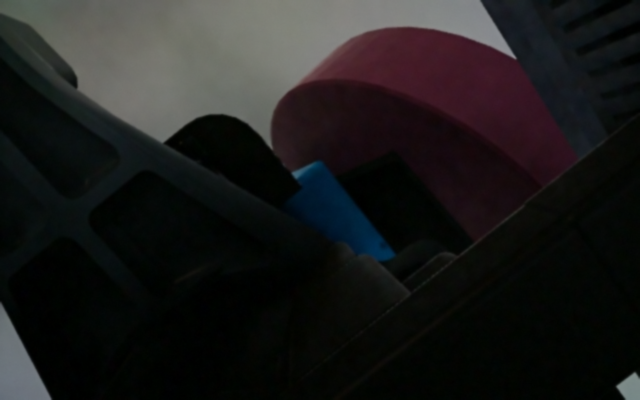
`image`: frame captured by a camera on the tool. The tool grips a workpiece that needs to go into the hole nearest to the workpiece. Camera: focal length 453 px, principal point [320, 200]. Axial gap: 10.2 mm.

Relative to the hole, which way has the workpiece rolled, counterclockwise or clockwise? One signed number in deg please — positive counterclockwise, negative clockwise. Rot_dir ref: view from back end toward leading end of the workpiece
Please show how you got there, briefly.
Across its leading end, its midline runs from [299, 168] to [385, 274]
Matched to the hole, that would run from [300, 168] to [384, 273]
So it's rolled about 0°
Final answer: 0
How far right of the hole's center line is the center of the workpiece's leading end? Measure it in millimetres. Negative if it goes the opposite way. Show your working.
Leading end at [343, 222], hole at [402, 232]
Gap along the axis ≈ 10.2 mm
Pushed straight in, it lands at [359, 203]
Its miss has a component of 51.1 px left
Scale that way ≈ 2.77 px/mm
Offset = 51.1 / 2.77 = 18.4 mm
Final answer: -18.4
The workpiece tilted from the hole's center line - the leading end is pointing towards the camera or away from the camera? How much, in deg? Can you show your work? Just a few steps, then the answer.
If it were straight, the workpiece would be seen about 67° from end-on
It's seen about 74° from end-on
Its back end leans 74 - 67 = 7° away from the camera, so its leading end points towards the camera
Final answer: Towards, 7 degrees
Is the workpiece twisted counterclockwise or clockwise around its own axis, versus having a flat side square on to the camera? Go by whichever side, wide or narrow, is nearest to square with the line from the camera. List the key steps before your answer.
Across its leading end, its midline runs from [299, 168] to [385, 274]
Square to the camera, that would run from [297, 171] to [391, 274]
So it's rolled about 13° clockwise
Final answer: Clockwise
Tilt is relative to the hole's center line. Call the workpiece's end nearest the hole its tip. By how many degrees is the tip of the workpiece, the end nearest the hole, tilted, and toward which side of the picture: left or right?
7° to the right
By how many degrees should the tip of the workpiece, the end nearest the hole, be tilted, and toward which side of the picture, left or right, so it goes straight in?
7° to the left
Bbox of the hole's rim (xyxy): [322, 160, 503, 284]
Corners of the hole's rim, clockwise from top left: [322, 190], [395, 160], [503, 284], [406, 282]
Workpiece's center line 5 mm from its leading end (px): [333, 231]
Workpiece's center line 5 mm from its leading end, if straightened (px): [335, 232]
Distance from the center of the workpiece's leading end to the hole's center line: 18.8 mm
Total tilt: 10 degrees
